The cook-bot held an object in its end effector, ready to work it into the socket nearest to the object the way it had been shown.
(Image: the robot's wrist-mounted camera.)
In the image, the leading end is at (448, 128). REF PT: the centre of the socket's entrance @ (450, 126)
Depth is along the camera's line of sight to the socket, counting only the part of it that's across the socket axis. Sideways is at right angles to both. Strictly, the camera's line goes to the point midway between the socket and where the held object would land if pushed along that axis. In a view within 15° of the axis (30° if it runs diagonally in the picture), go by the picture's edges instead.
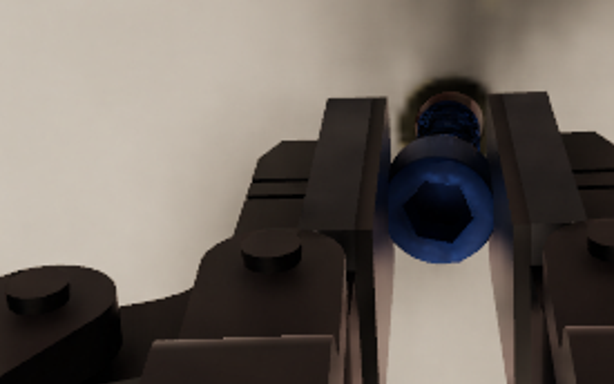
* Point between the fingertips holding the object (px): (440, 199)
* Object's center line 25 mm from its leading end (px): (440, 200)
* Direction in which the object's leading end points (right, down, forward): [0.06, -0.27, 0.96]
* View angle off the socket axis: 23°
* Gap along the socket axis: 1.0 mm
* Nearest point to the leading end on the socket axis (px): (451, 129)
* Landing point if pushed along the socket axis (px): (447, 125)
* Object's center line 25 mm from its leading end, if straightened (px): (482, 209)

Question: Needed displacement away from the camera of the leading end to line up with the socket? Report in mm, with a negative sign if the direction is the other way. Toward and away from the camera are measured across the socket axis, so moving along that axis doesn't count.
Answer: 0.2

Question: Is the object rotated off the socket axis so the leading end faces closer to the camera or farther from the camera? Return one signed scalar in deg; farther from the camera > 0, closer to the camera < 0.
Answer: 6

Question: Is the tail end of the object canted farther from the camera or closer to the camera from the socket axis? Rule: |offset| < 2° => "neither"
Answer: Closer

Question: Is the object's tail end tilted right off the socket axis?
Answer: No

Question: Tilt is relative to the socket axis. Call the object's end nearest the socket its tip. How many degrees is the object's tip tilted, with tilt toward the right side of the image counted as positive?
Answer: 9°
